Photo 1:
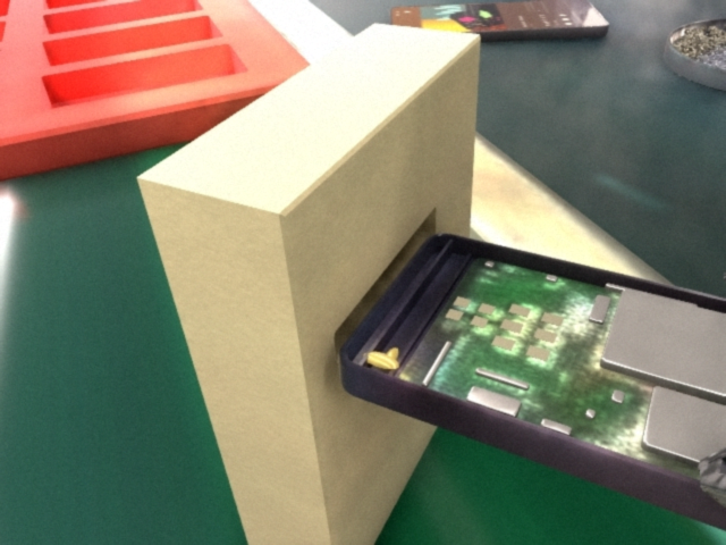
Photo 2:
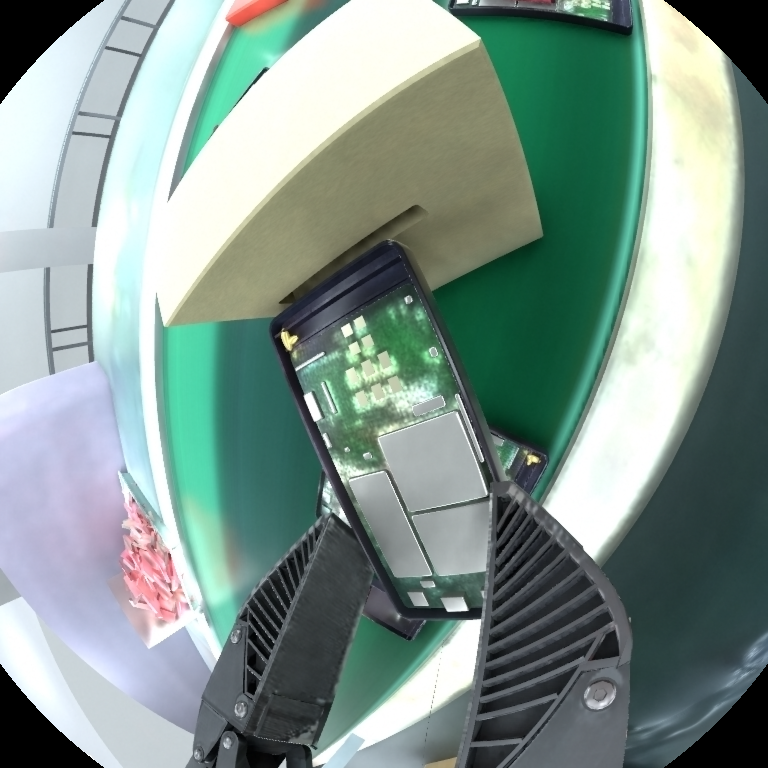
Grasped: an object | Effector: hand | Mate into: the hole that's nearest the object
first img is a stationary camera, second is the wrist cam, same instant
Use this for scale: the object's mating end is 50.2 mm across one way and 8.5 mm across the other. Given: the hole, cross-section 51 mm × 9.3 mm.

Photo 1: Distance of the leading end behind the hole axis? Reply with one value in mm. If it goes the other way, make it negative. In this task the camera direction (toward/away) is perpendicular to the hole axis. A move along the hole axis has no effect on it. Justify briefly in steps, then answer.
Photo 1: leading end at [388, 301], hole at [391, 278]
Photo 2: leading end at [328, 283], hole at [346, 260]
Let g be the gap along the axis, d the offset away from photo 1's camera, and s the offset downward in photo 1
s ≈ 5.0 mm
In photo 1 it looks 0.5 mm out along the axis: 0.93 g + 0.36 d - 0.01 s = 0.5
In photo 2 it looks -7.2 mm across the axis (right is positive): 0.98 d - 0.22 s = -7.2
Solving: g = 3.0 mm, d = -6.2 mm
So: -6.2

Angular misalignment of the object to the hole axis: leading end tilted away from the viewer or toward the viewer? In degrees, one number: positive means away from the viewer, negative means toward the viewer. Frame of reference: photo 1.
-1

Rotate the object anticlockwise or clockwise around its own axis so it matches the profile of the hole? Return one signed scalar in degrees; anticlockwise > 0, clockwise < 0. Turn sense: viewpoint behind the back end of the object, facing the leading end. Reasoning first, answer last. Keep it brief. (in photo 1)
Across its leading end, its midline runs from [387, 285] to [388, 316]
Matched to the hole, that would run from [387, 285] to [388, 315]
So it's rolled about 2° clockwise
So: 2

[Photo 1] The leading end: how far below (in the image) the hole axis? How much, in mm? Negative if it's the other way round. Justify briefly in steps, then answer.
Leading end at [388, 301], hole at [391, 278]
Gap along the axis ≈ 3.0 mm
Pushed straight in, it lands at [375, 297]
Its miss has a component of 22.5 px toward the bottom of the picture
Scale that way ≈ 4.53 px/mm
Offset = 22.5 / 4.53 = 5.0 mm
So: 5.0

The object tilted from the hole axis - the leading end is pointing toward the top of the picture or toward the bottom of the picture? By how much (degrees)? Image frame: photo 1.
0°
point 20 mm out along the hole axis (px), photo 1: [476, 302]
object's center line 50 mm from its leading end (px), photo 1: [633, 371]
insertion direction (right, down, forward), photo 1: [-0.88, -0.25, 0.40]
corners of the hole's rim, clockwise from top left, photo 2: [277, 303], [416, 203], [431, 214], [298, 303]
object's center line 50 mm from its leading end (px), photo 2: [399, 450]
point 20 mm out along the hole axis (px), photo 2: [374, 325]
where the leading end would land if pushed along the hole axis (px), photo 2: [324, 274]

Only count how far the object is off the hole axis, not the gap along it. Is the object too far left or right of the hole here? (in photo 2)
left
